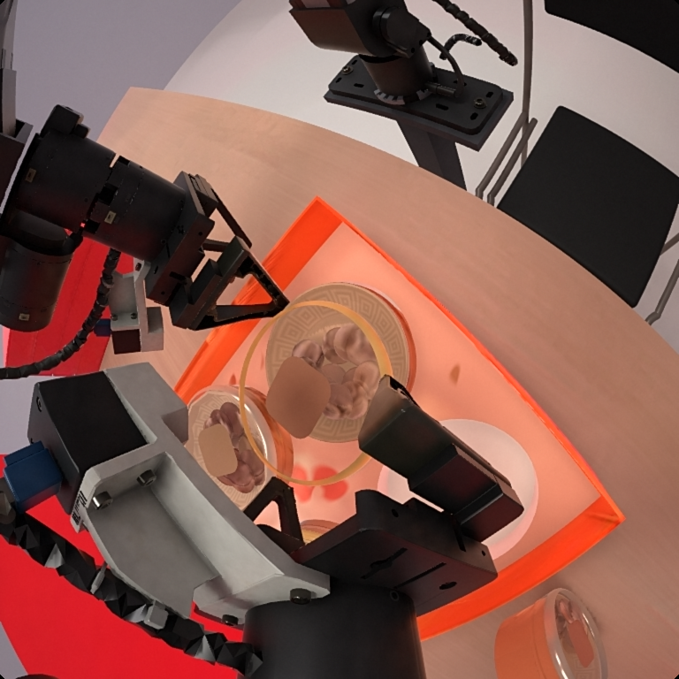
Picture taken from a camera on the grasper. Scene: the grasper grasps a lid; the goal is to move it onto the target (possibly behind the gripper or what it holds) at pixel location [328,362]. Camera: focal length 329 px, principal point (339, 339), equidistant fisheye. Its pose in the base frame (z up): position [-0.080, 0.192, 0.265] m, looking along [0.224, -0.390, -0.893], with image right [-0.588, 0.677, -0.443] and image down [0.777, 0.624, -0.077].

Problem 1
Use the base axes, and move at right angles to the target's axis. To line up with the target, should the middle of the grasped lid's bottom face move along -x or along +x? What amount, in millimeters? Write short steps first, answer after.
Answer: Move down in the image ≈ -19.4 mm, along [0.72, 0.70, 0.00]
Move farther from the camera ≈ -3.9 mm, along [0.70, -0.72, 0.00]
x: -19.4 × 0.72 + -3.9 × 0.7 = -16.7 mm
Answer: -x, 16.7 mm

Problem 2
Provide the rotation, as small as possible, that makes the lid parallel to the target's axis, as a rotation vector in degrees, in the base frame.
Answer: [-8, 1, 0]

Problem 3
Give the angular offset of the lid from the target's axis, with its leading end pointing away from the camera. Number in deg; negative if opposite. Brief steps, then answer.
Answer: If it were straight, the lid would be seen about 31° from end-on
It's seen about 36° from end-on
Its rear end leans 36 - 31 = 5° farther from the camera, so its leading end points closer to the camera
Answer: -5

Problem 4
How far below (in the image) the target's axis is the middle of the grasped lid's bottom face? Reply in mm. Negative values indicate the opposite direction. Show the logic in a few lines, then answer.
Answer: Leading end at (313, 393), target at (328, 362)
Gap along the axis ≈ 15.6 mm
Pushed straight on, it lands at (325, 391)
Its miss has a component of 29.1 px down in the image
Scale that way ≈ 1.5 px/mm
Offset = 29.1 / 1.5 = 19.4 mm
Answer: +19.4

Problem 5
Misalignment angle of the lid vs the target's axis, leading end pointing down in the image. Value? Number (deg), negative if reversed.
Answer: +6

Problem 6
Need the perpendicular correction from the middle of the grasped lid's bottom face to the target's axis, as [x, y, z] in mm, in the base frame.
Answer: [-16.6, -10.8, 0.0]

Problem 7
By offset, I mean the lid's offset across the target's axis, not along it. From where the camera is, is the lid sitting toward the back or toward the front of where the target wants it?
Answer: back

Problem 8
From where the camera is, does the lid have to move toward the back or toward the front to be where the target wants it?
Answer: front

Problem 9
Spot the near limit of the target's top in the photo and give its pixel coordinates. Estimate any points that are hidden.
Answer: (408, 356)

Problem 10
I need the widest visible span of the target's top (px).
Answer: 160 px

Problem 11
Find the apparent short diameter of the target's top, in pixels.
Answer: 142 px

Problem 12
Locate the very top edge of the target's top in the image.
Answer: (325, 283)

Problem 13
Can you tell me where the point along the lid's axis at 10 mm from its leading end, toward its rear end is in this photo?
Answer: (303, 392)

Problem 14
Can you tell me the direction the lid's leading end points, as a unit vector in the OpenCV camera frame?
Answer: [0.52, 0.18, 0.84]

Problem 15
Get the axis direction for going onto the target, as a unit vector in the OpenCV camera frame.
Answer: [0.44, 0.08, 0.89]
